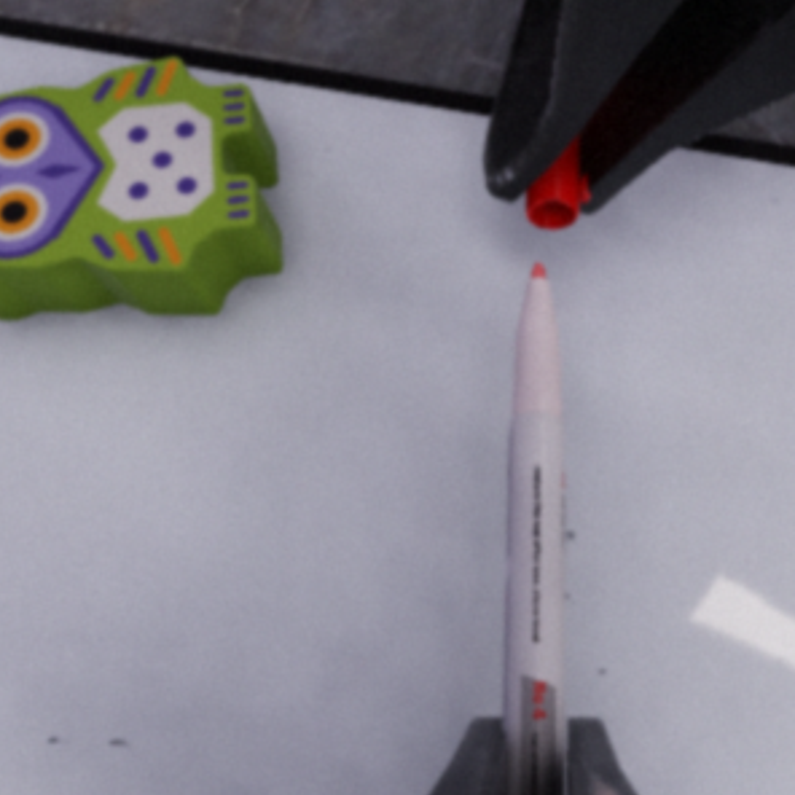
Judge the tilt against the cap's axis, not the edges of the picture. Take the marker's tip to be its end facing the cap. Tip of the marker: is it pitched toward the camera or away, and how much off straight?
Away, 2°

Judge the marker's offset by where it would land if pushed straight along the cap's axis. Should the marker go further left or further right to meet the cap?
right

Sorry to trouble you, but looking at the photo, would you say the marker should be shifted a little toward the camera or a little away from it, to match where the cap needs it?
away

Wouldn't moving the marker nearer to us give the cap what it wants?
No

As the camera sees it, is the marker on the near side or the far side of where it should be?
the near side
